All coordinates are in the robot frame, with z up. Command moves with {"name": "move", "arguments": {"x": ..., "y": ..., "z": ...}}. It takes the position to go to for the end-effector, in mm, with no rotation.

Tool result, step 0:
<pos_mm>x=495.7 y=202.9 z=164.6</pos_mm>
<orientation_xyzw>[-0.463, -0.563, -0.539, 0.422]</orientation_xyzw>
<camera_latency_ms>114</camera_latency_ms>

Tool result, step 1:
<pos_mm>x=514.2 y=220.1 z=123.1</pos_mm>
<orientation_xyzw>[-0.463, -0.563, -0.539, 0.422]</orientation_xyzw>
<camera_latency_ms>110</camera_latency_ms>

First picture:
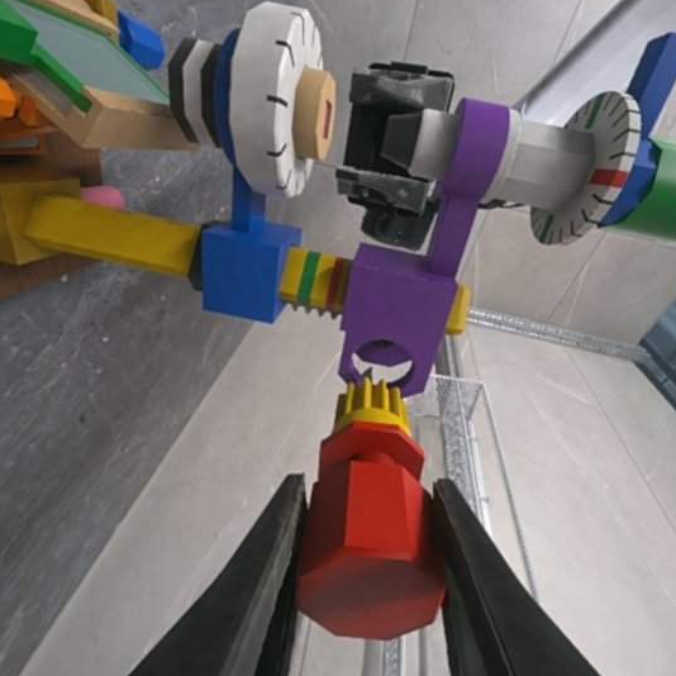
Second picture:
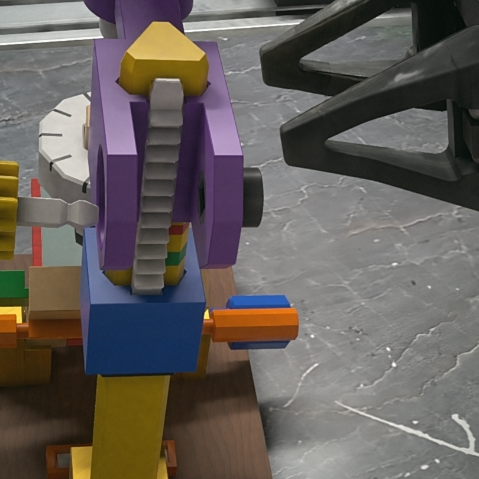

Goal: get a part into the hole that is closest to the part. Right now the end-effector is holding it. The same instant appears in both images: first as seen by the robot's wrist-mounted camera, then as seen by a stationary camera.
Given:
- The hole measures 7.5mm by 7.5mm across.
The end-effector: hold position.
{"name": "move", "arguments": {"x": 514.2, "y": 220.1, "z": 123.1}}
